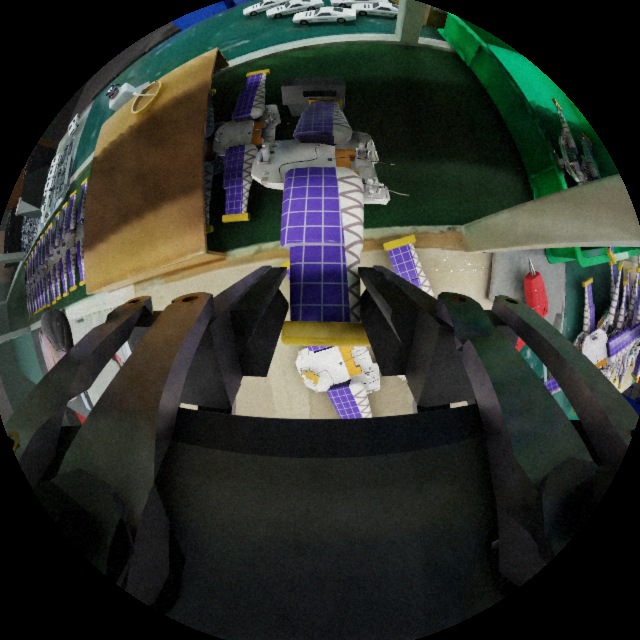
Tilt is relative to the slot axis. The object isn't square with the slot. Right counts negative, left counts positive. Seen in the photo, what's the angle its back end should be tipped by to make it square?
-3°
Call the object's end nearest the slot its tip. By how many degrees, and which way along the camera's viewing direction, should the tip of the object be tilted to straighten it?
8° toward the camera
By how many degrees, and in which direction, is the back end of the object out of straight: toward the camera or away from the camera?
8°, toward the camera
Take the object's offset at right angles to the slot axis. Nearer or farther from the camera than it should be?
farther
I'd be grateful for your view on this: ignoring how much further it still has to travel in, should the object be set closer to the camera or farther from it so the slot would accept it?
closer
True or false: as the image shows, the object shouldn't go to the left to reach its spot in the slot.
False
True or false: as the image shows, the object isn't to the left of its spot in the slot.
True
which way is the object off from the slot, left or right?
right
